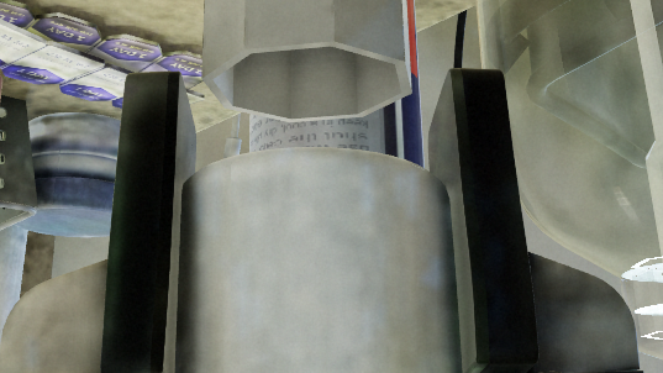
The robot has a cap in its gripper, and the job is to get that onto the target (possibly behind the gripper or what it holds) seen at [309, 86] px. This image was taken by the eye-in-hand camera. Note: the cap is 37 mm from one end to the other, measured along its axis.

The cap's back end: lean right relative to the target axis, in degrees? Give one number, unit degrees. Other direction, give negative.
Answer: 0

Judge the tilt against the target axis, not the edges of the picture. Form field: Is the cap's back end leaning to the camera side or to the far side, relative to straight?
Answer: The back end leans 4° to the camera side.

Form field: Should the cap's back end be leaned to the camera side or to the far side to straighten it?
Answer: The back end should be leaned 4° to the far side.

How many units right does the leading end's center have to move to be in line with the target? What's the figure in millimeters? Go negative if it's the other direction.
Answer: 0

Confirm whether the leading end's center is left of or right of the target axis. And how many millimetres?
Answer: 0 mm
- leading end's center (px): [313, 189]
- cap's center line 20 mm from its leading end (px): [314, 344]
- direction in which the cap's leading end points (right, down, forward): [0.00, -0.91, 0.42]

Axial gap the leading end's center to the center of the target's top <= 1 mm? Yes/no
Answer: no
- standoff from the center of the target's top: 16 mm
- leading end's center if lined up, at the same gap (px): [310, 194]
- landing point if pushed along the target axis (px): [311, 80]
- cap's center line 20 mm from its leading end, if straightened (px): [315, 345]
